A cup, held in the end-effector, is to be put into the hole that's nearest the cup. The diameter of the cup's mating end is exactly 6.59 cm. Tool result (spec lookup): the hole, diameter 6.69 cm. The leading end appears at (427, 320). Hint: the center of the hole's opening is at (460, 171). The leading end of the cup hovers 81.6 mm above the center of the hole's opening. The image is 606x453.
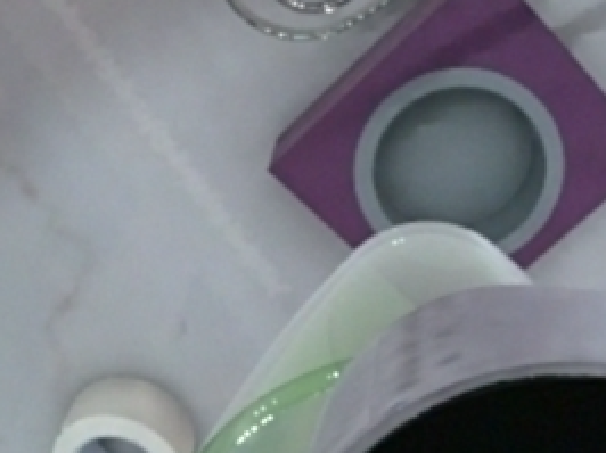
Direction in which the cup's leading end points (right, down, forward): [0.00, -0.26, 0.96]
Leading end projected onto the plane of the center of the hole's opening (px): (408, 219)
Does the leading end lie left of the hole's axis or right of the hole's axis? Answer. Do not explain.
Left
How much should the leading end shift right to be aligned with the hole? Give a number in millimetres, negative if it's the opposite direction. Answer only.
24.1
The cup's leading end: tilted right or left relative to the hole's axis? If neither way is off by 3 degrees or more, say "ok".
ok
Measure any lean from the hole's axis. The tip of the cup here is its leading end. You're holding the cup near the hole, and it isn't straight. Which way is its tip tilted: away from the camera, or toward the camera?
away
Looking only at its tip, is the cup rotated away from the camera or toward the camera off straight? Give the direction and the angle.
Away from the camera, 11.1°
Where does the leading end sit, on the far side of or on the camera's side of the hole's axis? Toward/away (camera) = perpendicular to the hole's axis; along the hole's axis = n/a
Far side
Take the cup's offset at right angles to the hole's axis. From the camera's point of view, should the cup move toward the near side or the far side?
Toward the near side.
